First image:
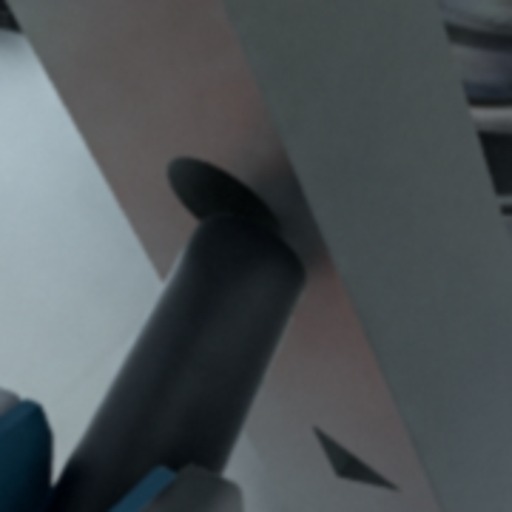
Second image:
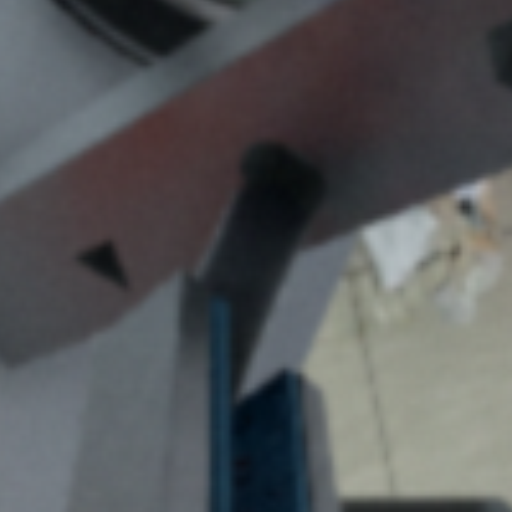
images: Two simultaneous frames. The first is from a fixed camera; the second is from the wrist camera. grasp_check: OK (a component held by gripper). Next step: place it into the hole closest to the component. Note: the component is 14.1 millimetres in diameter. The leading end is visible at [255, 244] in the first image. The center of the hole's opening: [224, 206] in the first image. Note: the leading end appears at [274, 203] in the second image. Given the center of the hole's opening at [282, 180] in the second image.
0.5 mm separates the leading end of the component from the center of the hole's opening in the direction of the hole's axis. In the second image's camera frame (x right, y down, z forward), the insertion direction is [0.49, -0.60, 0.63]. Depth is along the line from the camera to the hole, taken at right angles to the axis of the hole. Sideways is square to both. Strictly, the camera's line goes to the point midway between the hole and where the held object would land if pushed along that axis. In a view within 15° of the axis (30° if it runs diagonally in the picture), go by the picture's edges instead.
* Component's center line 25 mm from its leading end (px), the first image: [162, 433]
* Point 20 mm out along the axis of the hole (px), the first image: [128, 344]
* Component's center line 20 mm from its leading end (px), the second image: [235, 292]
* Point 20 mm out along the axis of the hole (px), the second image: [226, 257]
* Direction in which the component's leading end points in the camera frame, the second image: [0.35, -0.69, 0.63]
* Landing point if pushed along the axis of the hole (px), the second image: [276, 201]
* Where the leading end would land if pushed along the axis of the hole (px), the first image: [258, 241]
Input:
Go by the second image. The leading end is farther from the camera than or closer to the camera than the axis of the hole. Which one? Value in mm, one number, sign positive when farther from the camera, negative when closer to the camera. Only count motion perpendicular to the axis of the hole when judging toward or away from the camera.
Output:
5.6
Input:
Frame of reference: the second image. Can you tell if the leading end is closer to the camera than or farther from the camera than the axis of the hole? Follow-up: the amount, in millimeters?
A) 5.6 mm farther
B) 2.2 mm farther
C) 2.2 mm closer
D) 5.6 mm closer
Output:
A
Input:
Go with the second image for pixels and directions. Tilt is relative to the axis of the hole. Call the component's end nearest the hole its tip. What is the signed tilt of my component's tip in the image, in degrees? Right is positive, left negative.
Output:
-9°
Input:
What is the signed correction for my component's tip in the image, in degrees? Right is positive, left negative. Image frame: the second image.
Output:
9°
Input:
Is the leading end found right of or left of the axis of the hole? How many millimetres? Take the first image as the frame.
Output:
Right, 5.4 mm
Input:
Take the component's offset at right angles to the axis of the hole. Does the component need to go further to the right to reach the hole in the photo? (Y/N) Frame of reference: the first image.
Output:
N
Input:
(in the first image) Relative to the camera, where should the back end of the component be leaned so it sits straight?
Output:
Away from the camera
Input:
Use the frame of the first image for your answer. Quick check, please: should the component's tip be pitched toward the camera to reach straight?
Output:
Yes
